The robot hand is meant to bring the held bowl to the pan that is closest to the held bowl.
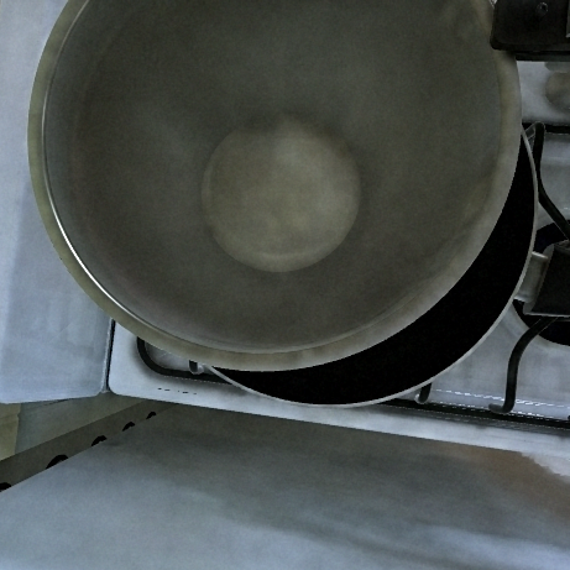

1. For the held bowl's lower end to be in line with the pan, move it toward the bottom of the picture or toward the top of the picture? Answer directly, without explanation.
down
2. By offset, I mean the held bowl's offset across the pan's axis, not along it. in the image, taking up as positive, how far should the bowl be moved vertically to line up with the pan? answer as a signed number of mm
-7.7 mm
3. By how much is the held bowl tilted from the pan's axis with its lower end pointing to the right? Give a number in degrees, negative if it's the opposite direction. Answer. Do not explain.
1
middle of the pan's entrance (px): (325, 205)
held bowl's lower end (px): (279, 193)
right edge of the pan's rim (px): (534, 199)
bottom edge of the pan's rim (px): (326, 405)
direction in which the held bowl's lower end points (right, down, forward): [0.13, 0.03, 0.99]
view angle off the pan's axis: 14°
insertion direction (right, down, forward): [0.11, 0.03, 0.99]
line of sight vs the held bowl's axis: 16°
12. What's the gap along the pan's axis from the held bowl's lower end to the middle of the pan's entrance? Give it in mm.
Unclear when looking along the axis: about 0 to 19 mm. A side view would help.
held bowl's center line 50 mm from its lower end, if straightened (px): (274, 168)
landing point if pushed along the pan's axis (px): (280, 195)
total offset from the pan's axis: 30.9 mm
